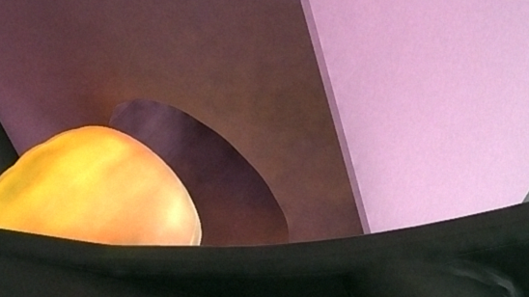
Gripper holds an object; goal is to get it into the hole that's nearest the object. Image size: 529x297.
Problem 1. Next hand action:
Swing the object's rear end 13° toward the camera, pivoting on its leading end. Move the object 7 mm right and 2 mm away from the camera. Then guide it straight in.
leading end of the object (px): [160, 163]
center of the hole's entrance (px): [193, 186]
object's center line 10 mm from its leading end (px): [118, 205]
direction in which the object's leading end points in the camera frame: [0.69, -0.67, 0.26]
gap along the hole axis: 2 mm
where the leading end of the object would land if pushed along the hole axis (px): [167, 155]
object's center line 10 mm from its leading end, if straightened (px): [121, 203]
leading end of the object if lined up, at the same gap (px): [186, 194]
